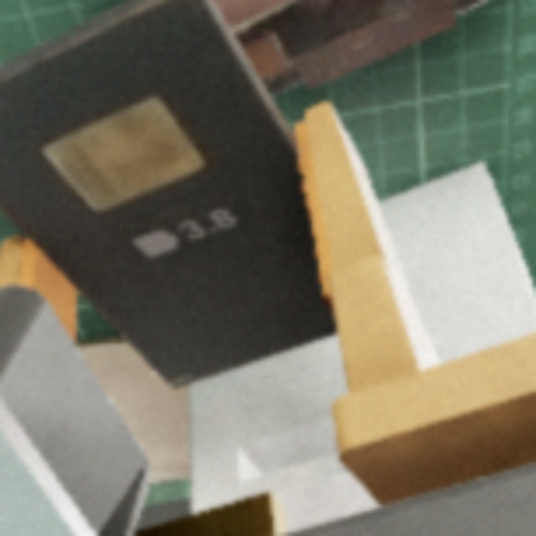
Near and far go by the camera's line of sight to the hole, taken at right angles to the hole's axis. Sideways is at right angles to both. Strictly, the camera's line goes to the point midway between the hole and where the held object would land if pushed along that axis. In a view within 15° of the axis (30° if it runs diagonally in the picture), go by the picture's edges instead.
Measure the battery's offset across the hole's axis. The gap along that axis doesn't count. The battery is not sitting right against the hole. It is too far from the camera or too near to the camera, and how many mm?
Too far from the camera, by 2.5 mm.
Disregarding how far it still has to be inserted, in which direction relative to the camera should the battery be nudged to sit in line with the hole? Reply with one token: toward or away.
toward
